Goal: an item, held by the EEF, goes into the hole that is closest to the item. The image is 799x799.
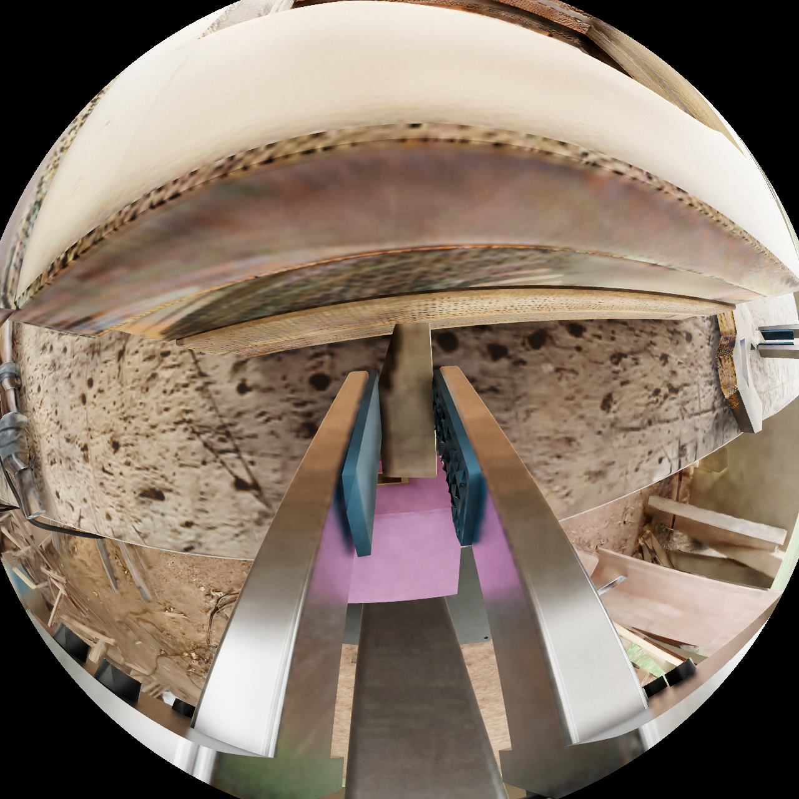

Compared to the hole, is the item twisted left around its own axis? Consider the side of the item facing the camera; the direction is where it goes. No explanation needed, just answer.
yes
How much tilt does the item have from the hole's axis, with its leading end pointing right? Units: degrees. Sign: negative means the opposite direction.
0
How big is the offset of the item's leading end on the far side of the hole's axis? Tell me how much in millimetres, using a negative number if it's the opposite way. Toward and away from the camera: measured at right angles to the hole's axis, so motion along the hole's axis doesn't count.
-7.5
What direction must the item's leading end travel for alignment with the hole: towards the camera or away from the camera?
away
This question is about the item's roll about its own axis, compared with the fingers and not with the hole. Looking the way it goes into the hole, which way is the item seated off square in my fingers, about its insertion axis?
Clockwise
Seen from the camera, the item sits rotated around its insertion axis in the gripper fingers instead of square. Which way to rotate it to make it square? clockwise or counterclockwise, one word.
counterclockwise
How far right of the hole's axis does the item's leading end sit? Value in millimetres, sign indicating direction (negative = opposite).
12.7
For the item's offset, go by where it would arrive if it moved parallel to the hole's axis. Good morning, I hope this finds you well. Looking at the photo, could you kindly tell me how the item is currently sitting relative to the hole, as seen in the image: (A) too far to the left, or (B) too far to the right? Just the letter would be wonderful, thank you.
B
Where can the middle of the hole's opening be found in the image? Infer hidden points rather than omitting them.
[374, 478]
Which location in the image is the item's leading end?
[410, 473]
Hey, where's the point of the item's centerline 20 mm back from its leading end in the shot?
[407, 417]
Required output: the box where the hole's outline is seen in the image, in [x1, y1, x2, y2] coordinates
[347, 472, 401, 485]
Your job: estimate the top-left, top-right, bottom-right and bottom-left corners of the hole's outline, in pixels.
[349, 475], [400, 472], [401, 481], [347, 485]
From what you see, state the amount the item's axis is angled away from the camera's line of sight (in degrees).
62
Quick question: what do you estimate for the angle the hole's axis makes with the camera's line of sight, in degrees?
60
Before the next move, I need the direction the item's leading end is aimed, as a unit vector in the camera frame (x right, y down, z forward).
[0.06, 0.97, 0.24]
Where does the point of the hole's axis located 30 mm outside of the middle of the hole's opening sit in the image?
[366, 400]
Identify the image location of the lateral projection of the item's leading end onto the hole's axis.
[373, 466]
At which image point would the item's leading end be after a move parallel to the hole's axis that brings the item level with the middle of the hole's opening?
[411, 486]
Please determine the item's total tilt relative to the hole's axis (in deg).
1
